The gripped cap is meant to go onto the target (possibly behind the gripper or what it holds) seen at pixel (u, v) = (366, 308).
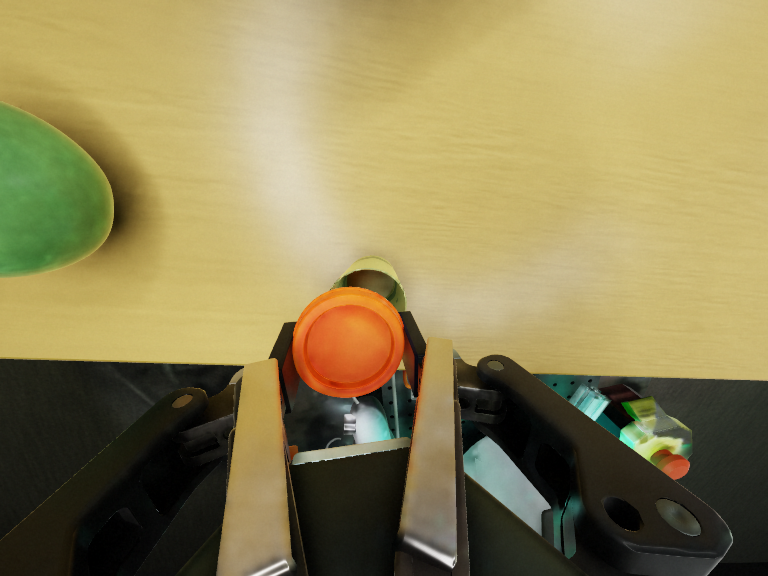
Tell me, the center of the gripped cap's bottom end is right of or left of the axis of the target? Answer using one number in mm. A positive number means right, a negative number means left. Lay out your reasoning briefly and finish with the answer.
Leading end at (349, 341), target at (366, 308)
Gap along the axis ≈ 23.9 mm
Pushed straight on, it lands at (351, 317)
Its miss has a component of 14.9 px left
Scale that way ≈ 1.83 px/mm
Offset = 14.9 / 1.83 = 8.1 mm
Answer: -8.1
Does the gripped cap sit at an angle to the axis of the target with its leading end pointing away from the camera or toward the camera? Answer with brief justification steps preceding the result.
If it were straight, the gripped cap would be seen about 33° from end-on
It's seen about 27° from end-on
Its tail end leans 33 - 27 = 6° toward the camera, so its leading end points away from the camera
Answer: Away
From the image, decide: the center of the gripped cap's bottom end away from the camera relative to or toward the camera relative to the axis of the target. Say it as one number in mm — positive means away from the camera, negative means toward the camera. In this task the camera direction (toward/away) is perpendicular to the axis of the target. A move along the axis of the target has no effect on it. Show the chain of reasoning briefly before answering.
Leading end at (349, 341), target at (366, 308)
Gap along the axis ≈ 23.9 mm
Pushed straight on, it lands at (351, 317)
Its miss has a component of 9.3 px away from the camera
Scale that way ≈ 1.63 px/mm
Offset = 9.3 / 1.63 = 5.7 mm
Answer: 5.7
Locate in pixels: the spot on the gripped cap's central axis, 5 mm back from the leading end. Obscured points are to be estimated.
(349, 346)
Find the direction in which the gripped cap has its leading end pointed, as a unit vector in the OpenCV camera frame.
[-0.10, -0.26, 0.96]
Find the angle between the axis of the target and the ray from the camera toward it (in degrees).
26 degrees
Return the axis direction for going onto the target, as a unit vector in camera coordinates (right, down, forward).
[-0.07, -0.37, 0.93]
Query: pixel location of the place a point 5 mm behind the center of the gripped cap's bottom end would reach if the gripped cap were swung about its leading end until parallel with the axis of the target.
(348, 347)
